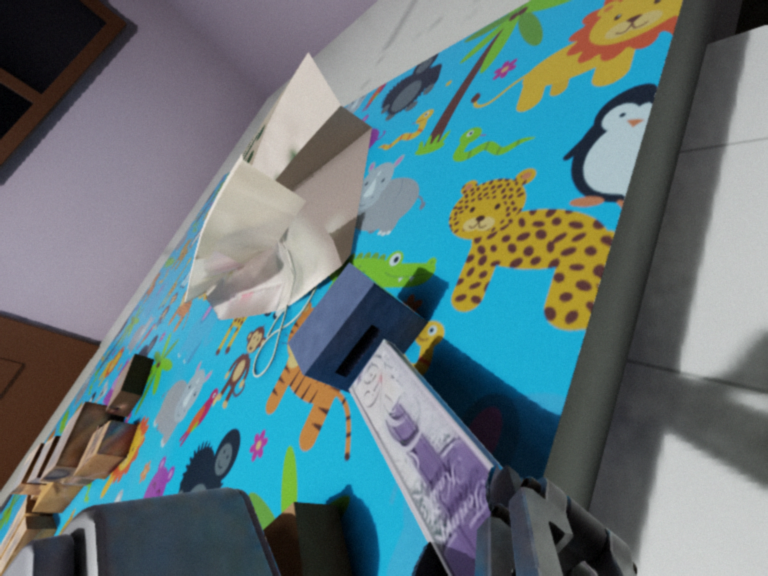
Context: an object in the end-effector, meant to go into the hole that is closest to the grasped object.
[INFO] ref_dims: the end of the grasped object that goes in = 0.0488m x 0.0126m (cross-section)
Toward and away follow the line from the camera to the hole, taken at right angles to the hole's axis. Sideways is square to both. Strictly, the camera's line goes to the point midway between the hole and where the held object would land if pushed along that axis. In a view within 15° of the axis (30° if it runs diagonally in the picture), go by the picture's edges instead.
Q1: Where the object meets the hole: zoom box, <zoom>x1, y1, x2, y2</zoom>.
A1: <zoom>310, 260, 620, 570</zoom>
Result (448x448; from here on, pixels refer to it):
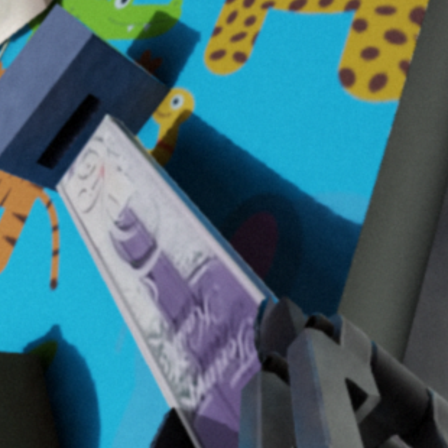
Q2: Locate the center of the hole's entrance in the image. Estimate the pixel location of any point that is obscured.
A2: (70, 132)
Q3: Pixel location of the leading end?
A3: (88, 153)
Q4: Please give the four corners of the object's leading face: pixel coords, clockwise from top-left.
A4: (106, 113), (121, 121), (70, 192), (54, 186)
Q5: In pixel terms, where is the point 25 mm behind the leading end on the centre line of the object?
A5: (107, 181)
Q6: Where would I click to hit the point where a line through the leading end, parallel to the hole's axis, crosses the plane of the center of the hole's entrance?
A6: (71, 131)
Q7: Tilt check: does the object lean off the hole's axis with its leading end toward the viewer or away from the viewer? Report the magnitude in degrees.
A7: 5 degrees away
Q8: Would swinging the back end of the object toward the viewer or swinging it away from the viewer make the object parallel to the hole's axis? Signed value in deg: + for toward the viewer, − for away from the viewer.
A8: -5
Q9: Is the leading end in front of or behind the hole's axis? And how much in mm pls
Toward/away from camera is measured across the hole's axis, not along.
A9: 0 mm
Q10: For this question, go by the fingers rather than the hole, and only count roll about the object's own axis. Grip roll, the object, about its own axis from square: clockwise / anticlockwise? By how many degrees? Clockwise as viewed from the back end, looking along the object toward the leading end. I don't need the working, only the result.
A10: 1 degree anticlockwise
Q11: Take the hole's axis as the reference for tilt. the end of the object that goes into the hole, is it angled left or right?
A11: right
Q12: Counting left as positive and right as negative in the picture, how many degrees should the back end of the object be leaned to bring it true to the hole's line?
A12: -2°
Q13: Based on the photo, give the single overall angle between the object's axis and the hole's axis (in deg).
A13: 6
